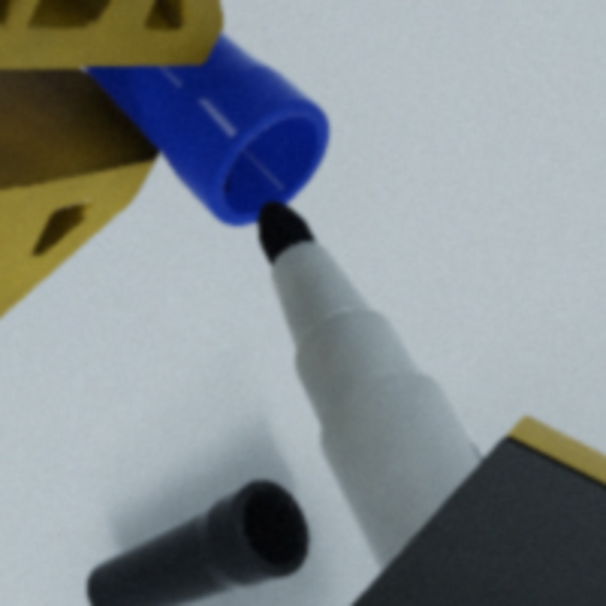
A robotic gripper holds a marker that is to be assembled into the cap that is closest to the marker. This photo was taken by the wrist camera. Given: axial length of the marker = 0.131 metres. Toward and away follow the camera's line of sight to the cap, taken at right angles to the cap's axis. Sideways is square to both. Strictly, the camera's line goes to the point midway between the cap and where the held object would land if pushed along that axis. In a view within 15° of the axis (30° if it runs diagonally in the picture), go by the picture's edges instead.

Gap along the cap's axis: 3 mm

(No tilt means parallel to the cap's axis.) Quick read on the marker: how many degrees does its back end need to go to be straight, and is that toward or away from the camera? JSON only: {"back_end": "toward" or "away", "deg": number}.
{"back_end": "away", "deg": 16}
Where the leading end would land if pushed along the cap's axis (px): (249, 187)

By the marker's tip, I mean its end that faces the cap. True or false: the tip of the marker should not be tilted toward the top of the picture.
True
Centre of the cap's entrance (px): (271, 166)
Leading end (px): (268, 205)
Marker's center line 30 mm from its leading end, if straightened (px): (486, 415)
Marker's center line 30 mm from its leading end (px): (387, 428)
